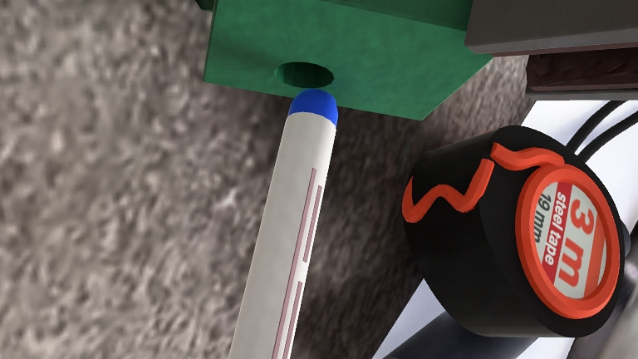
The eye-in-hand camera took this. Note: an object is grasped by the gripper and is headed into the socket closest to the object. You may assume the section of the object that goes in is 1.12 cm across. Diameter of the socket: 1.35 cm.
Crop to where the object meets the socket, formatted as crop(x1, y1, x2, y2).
crop(200, 50, 450, 300)
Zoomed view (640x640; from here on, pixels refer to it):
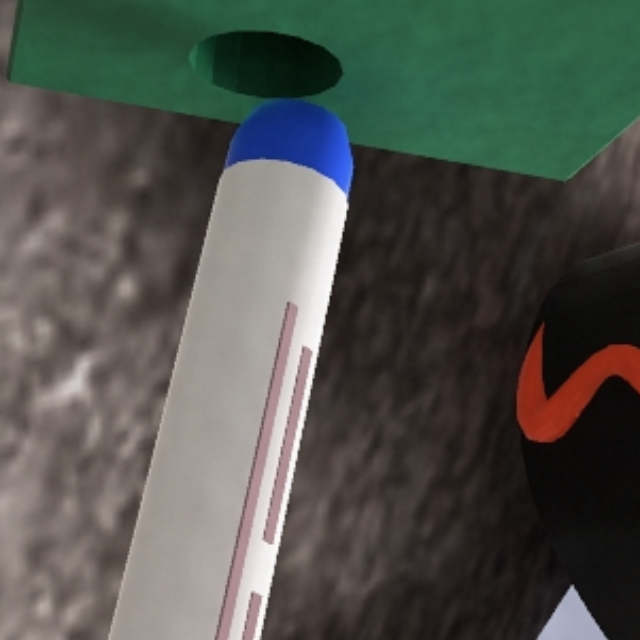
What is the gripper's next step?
Swing the object's tail end 6° right and 8° away from the camera, pivoting on its leading end. Shift the object 3.6 mm left and 2.0 mm toward the camera. Then guide it straight in.
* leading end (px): [302, 109]
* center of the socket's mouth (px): [265, 66]
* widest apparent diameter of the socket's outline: 156 px
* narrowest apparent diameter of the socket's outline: 67 px
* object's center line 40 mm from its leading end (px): [207, 534]
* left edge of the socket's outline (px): [188, 58]
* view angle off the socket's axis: 65°
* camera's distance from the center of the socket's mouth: 14.6 cm
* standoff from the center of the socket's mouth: 2.9 mm
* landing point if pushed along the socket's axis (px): [304, 79]
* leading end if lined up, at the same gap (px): [262, 96]
